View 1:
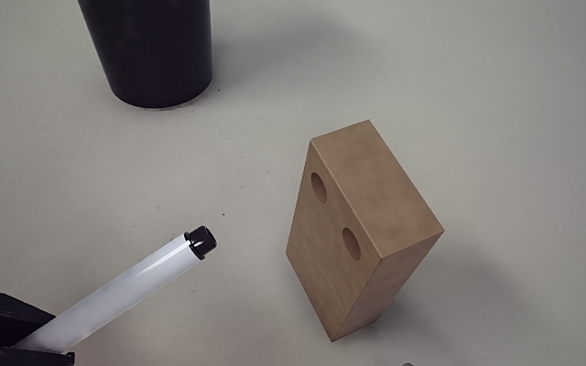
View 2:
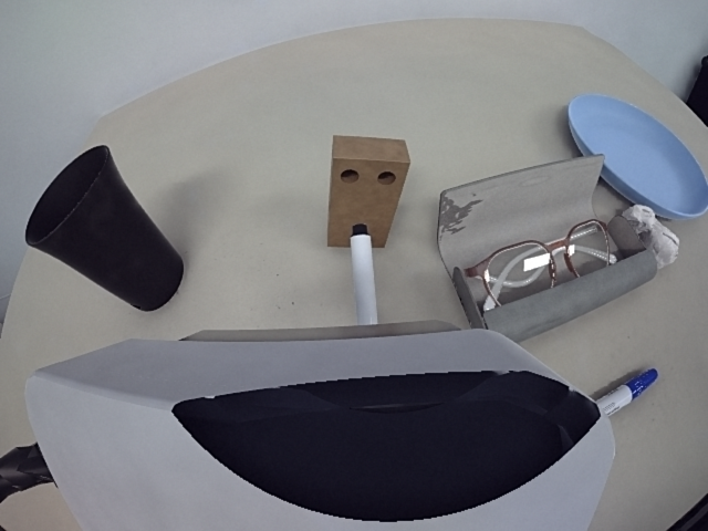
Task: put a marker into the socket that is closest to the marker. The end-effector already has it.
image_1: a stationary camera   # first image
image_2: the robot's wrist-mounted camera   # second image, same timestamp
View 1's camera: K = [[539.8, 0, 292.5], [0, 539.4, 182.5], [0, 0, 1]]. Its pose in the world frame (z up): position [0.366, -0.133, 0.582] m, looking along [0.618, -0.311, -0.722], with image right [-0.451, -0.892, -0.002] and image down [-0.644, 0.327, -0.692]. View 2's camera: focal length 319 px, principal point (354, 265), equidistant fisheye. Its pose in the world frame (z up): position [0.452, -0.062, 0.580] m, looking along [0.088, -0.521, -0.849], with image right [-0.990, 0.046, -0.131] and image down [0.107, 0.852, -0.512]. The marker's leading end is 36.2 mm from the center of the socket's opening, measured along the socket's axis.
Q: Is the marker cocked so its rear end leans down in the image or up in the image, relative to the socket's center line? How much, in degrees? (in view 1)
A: down, 13°
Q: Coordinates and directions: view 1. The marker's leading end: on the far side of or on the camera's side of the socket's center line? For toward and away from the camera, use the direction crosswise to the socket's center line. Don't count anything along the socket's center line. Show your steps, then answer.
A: View 1: leading end at (210, 235), socket at (318, 188)
View 2: leading end at (359, 225), socket at (349, 176)
Let g be the gap along the axis, d the offset away from view 1's camera, and s the offset downward in view 1
s ≈ 1.7 mm
In view 1 it looks 32.7 mm out along the axis: 0.94 g + 0.35 d = 32.7
In view 2 it looks 3.3 mm across the axis (right is positive): -0.54 d + 0.84 s = 3.3
Solving: g = 36.1 mm, d = -3.5 mm
=> camera's side
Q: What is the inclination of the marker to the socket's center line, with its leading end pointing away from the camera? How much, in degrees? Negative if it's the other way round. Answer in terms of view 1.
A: -18
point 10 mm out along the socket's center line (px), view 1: (289, 199)
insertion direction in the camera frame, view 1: [0.89, -0.33, 0.31]
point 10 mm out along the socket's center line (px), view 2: (350, 189)
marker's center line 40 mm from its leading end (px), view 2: (366, 311)
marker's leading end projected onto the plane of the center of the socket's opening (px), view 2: (355, 173)
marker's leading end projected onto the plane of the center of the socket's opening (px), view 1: (324, 191)
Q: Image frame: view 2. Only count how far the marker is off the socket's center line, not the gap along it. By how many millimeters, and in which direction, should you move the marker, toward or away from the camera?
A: 2.0 mm away from the camera
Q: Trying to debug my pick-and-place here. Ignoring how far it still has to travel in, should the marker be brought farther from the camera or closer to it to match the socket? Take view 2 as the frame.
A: Farther
